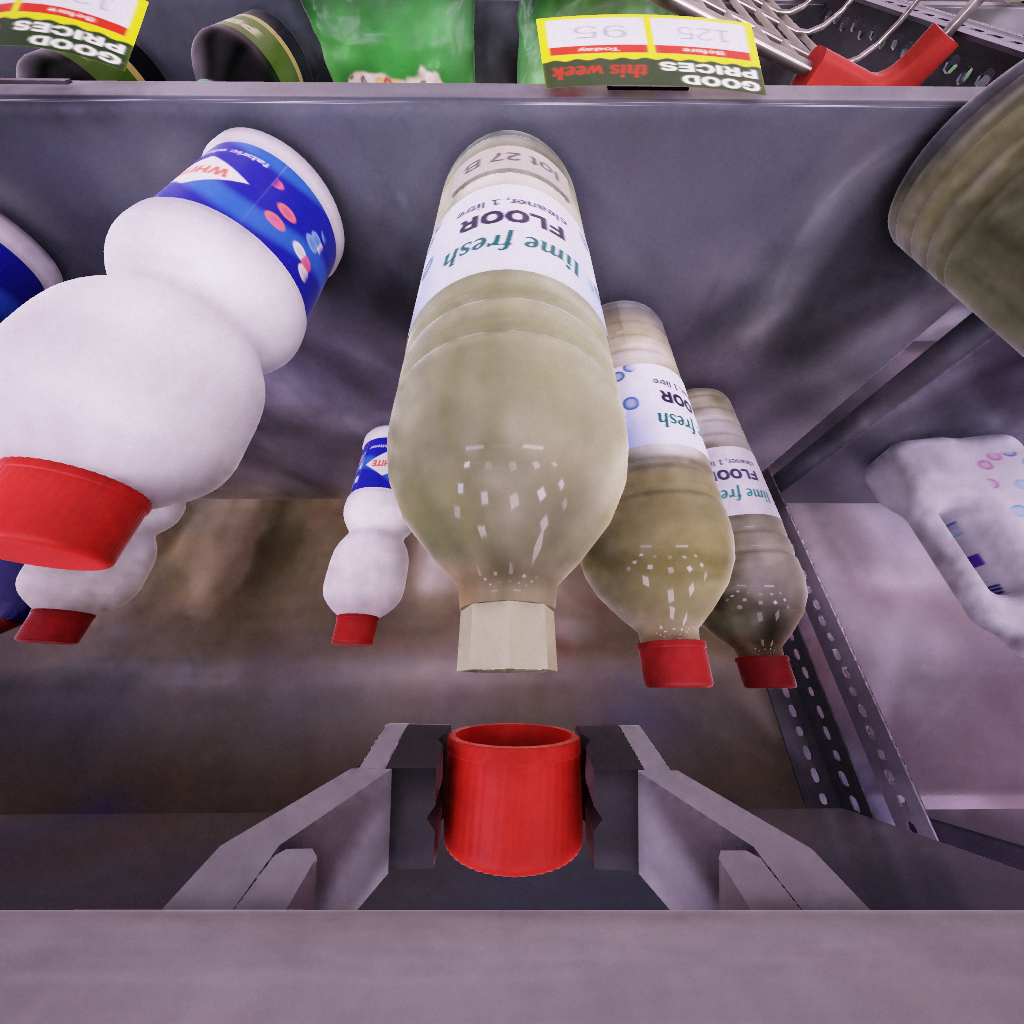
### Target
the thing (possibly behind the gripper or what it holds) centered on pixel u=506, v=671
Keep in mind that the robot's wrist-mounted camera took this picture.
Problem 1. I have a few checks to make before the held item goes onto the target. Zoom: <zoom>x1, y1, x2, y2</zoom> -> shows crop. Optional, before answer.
<zoom>390, 620, 700, 930</zoom>
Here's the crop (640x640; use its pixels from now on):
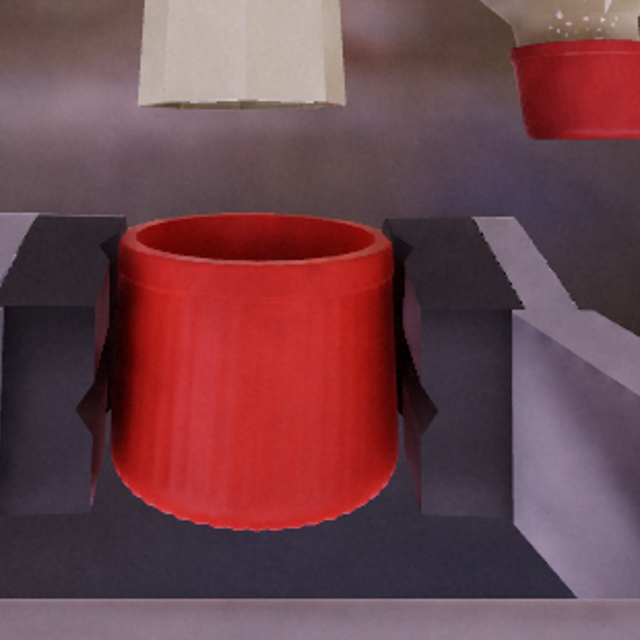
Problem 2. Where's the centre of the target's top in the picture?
(241, 106)
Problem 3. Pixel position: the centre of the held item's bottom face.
(255, 234)
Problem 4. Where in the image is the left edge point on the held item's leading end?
(118, 233)
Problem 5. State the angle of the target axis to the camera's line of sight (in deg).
87.3
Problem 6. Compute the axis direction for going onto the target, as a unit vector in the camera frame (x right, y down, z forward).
[0.00, -0.88, 0.48]
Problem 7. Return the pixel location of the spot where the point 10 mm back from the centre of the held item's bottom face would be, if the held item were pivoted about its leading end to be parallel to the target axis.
(255, 347)
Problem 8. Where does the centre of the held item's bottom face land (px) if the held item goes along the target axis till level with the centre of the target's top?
(254, 105)
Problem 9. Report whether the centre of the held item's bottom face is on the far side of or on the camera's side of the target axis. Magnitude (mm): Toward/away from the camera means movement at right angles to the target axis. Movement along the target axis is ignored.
Unclear from this view: probably between 8.0 mm to the camera's side and 12.0 mm to the far side. A closer look or another angle would help.
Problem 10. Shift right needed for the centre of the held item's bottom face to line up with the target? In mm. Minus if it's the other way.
-1.7
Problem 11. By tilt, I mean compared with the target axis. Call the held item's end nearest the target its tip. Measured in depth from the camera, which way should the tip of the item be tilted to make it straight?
Away from the camera
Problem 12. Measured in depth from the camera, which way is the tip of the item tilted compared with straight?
Toward the camera
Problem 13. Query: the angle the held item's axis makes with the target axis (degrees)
3.8
